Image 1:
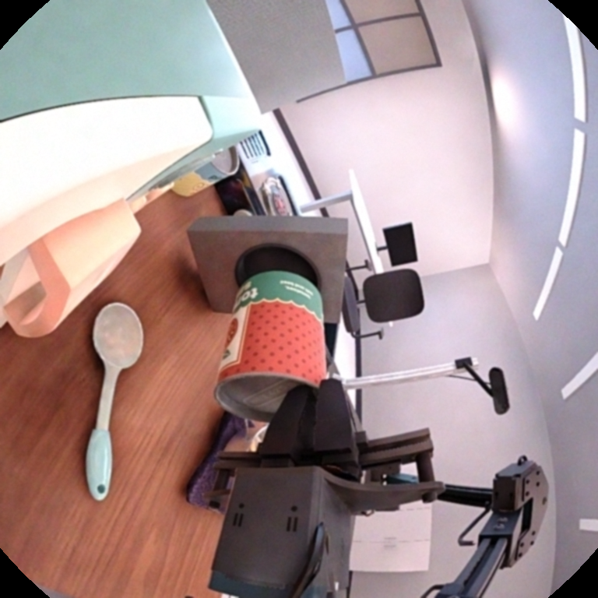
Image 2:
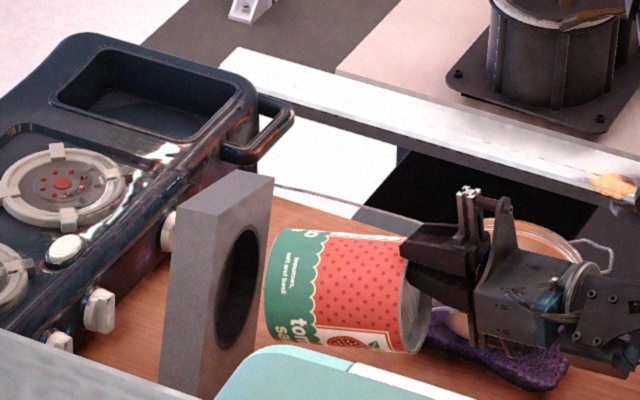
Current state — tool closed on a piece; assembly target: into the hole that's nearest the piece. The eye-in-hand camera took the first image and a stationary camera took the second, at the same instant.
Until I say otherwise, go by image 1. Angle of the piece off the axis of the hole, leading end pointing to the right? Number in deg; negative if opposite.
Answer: -7
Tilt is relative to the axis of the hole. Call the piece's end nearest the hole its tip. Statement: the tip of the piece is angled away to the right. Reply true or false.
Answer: false
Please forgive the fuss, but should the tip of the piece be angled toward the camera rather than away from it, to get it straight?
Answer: Yes
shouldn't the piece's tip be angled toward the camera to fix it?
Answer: yes
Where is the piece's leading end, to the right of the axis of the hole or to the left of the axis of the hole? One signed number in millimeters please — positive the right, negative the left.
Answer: 7.1
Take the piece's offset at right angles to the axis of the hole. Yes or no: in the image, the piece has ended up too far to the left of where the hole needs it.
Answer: No
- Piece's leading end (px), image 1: (278, 304)
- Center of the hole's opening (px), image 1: (276, 281)
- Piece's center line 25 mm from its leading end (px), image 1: (276, 329)
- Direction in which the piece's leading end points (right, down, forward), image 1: [0.01, -0.68, 0.73]
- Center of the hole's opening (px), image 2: (237, 287)
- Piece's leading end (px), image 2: (281, 284)
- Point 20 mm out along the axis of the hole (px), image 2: (269, 294)
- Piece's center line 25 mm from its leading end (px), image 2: (323, 288)
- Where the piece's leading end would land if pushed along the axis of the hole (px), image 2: (239, 275)
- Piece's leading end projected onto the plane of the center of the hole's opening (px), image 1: (285, 282)
